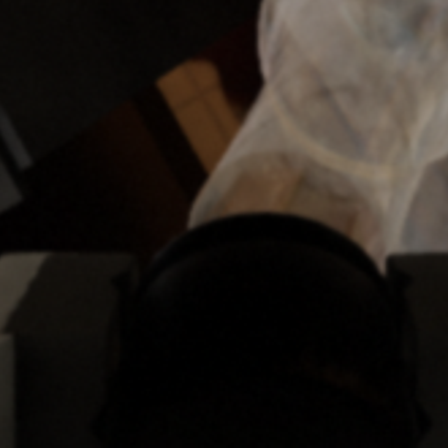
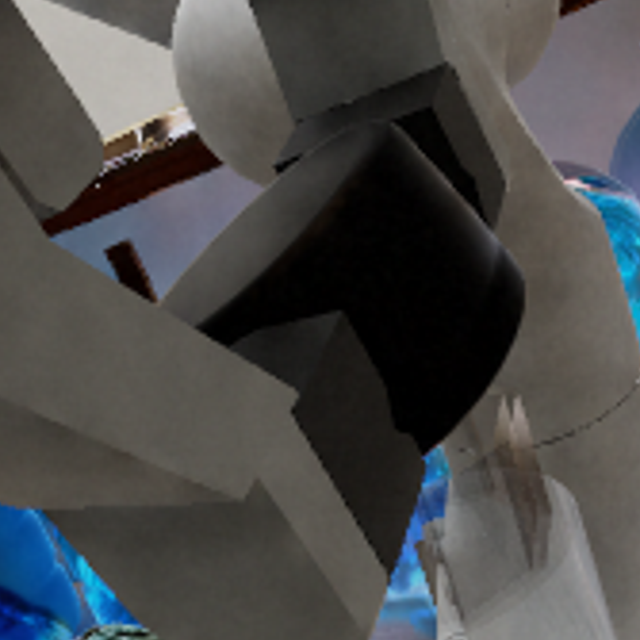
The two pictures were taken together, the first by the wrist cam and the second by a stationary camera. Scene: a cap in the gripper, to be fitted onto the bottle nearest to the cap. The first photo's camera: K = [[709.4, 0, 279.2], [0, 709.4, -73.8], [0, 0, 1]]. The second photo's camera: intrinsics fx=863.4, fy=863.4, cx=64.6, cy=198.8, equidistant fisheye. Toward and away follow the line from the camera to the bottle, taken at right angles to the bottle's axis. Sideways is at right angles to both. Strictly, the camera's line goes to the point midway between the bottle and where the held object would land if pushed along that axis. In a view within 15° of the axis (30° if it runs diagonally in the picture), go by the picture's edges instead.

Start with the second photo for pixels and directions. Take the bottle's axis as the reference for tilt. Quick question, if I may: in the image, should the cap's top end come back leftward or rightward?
It should come back 20° rightward.

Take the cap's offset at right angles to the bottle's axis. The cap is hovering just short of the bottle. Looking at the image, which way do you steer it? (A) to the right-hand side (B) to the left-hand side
B

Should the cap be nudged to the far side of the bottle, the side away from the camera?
Yes

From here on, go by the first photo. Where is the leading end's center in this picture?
[262, 315]

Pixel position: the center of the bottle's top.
[261, 300]

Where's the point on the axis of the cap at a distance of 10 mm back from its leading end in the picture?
[261, 397]

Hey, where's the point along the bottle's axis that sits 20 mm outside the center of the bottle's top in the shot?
[208, 415]

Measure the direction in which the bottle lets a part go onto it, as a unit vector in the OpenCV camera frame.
[0.23, -0.06, 0.97]

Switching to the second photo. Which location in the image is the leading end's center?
[387, 380]

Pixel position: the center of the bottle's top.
[394, 442]

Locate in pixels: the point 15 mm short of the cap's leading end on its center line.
[272, 259]

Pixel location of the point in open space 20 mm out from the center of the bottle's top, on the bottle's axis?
[318, 244]

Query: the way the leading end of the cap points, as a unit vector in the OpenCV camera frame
[0.71, 0.71, 0.00]

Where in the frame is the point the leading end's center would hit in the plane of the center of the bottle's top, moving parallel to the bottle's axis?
[412, 450]

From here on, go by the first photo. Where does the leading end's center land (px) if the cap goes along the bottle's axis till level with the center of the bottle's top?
[276, 282]

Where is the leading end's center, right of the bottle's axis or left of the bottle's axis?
right
